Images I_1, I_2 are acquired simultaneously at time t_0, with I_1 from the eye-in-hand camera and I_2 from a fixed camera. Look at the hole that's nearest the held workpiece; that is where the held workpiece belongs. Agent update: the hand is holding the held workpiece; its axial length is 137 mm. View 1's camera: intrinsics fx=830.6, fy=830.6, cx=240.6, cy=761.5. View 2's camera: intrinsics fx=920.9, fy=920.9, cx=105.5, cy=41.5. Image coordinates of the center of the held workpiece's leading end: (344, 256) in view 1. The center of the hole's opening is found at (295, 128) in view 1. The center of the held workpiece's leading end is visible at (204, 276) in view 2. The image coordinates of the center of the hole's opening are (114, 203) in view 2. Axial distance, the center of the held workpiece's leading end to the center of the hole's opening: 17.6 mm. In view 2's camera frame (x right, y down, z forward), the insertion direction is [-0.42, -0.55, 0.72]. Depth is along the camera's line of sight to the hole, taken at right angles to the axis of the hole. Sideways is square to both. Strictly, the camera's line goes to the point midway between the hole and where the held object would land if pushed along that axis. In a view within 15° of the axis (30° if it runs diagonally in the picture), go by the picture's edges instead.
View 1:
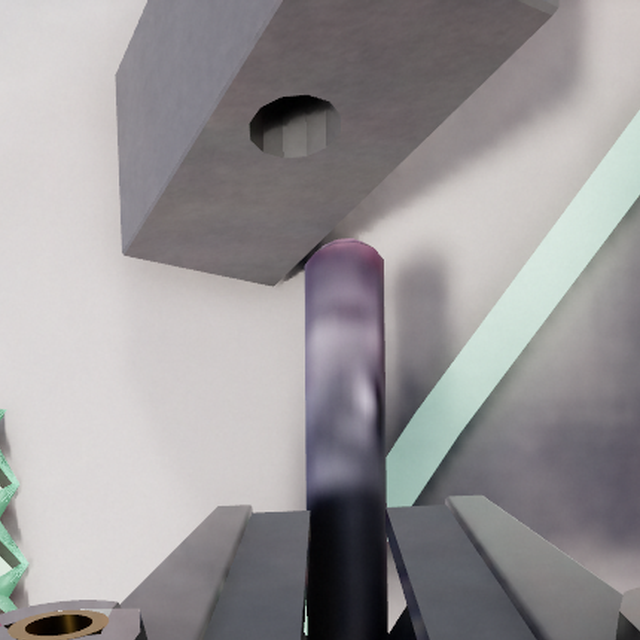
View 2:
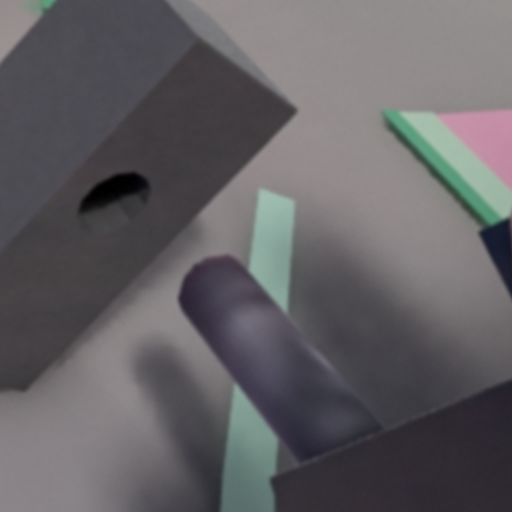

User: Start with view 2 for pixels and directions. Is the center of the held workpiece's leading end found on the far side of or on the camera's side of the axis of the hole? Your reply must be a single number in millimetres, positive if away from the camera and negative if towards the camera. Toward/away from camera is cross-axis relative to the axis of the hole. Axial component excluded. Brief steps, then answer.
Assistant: View 2: leading end at (204, 276), hole at (114, 203)
View 1: leading end at (344, 256), hole at (295, 128)
Let g be the gap along the axis, d the offset away from view 2's camera, and s the offset to the right in view 2
s ≈ 5.4 mm
In view 2 it looks 16.1 mm out along the axis: 0.79 g + 0.61 d - 0.01 s = 16.1
In view 1 it looks 6.4 mm across the axis (right is positive): 0.64 d + 0.77 s = 6.4
Solving: g = 17.7 mm, d = 3.5 mm
So: 3.5
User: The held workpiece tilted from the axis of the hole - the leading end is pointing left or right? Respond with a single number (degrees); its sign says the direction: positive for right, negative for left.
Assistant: -3
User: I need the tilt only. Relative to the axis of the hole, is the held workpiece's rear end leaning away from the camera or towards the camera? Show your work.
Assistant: Leading end at (204, 276)
20 mm back along its center line: (284, 377)
If it were straight, that would be at (280, 389)
The difference has a component of 7.1 px towards the camera
At about 3.33 px/mm, that's 7.1 / 3.33 = 2.1 mm
Its rear end leans asin(2.1 / 20) = 6° that way, so its leading end points away from the camera
So: Towards
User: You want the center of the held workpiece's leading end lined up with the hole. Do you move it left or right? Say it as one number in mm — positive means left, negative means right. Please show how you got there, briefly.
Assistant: Leading end at (204, 276), hole at (114, 203)
Gap along the axis ≈ 17.6 mm
Pushed straight in, it lands at (150, 196)
Its miss has a component of 33.9 px right
Scale that way ≈ 6.31 px/mm
Offset = 33.9 / 6.31 = 5.4 mm
So: 5.4
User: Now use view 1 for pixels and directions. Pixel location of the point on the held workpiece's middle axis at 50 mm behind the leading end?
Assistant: (344, 616)
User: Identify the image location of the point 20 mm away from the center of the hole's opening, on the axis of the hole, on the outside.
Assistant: (298, 279)
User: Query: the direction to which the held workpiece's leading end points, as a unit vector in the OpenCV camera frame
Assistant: [0.00, -1.00, 0.04]
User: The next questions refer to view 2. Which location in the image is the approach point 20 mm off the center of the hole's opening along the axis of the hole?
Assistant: (174, 299)
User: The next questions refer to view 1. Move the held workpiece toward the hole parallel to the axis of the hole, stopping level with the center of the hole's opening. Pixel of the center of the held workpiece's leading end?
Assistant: (342, 120)
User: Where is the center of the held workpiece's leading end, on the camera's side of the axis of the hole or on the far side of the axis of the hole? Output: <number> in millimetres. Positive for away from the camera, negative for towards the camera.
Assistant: -0.5
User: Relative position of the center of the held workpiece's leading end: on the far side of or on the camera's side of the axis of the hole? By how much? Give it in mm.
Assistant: Camera's side, 0.5 mm
